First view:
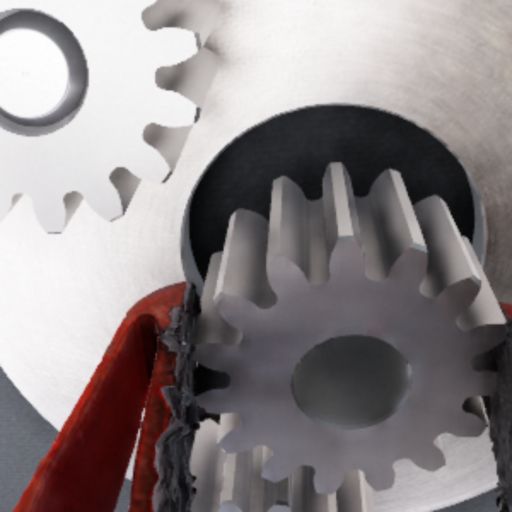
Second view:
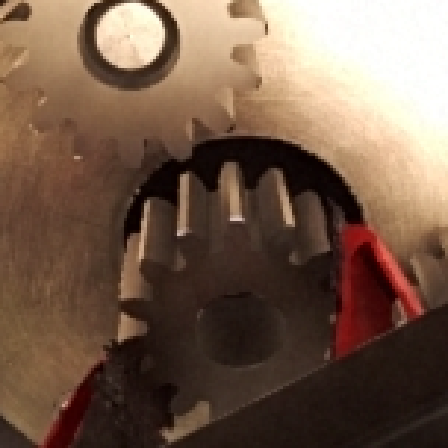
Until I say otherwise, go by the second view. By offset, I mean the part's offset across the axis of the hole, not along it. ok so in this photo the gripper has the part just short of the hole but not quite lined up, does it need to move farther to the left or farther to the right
farther to the right

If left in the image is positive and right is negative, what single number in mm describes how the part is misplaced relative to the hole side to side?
+2.1 mm

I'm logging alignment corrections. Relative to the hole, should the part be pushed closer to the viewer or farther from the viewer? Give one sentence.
It should be pushed farther from the viewer.

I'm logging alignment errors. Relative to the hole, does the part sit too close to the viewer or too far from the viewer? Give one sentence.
It sits too close to the viewer.

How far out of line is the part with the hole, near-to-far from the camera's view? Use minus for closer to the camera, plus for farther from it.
-1.8 mm
